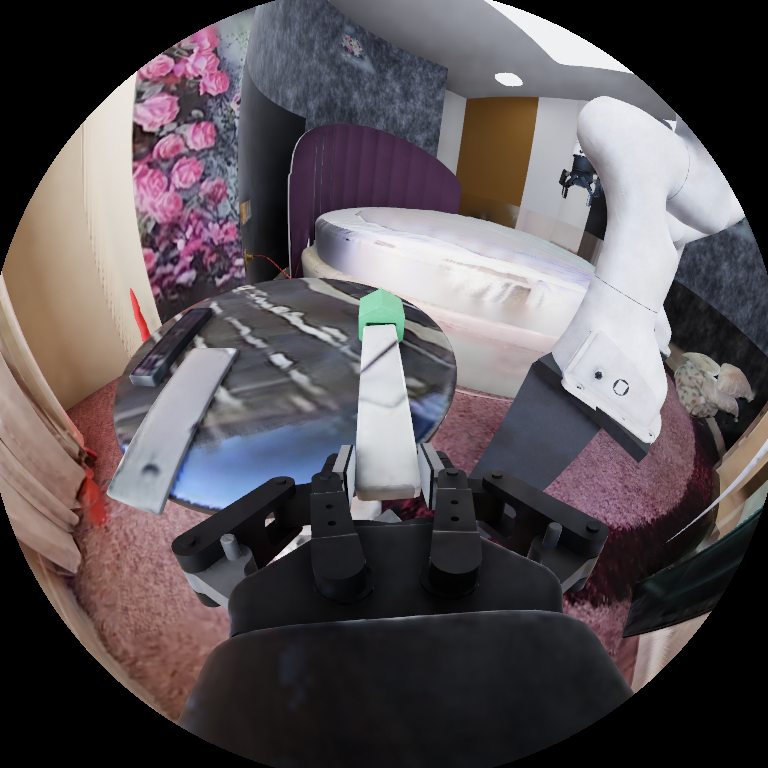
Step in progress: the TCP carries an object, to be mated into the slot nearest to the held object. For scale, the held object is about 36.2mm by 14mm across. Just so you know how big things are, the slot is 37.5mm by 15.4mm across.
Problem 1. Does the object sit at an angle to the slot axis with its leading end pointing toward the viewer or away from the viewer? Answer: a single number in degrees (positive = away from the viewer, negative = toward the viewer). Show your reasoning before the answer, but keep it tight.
If it were straight, the object would be seen about 30° from end-on
It's seen about 24° from end-on
Its rear end leans 30 - 24 = 6° toward the viewer, so its leading end points away from the viewer
So: 6
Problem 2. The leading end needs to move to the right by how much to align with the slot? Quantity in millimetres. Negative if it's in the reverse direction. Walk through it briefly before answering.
Leading end at (379, 330), slot at (381, 328)
Gap along the axis ≈ 3.6 mm
Pushed straight in, it lands at (379, 328)
Its miss has a component of 2.0 px to the left
Scale that way ≈ 0.86 px/mm
Offset = 2.0 / 0.86 = 2.3 mm
So: 2.3
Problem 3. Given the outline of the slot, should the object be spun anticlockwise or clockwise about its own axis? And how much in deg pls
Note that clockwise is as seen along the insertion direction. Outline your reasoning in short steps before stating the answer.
Across its leading end, its midline runs from (364, 331) to (394, 329)
Matched to the slot, that would run from (364, 329) to (394, 330)
So it's rolled about 6° anticlockwise
So: 6° clockwise
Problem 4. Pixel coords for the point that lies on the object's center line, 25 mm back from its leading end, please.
(380, 339)
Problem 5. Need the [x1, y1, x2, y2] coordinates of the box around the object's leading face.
[364, 324, 394, 335]
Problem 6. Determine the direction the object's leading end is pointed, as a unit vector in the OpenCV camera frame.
[-0.04, -0.58, 0.82]
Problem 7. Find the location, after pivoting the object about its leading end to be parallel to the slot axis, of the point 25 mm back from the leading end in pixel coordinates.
(380, 341)
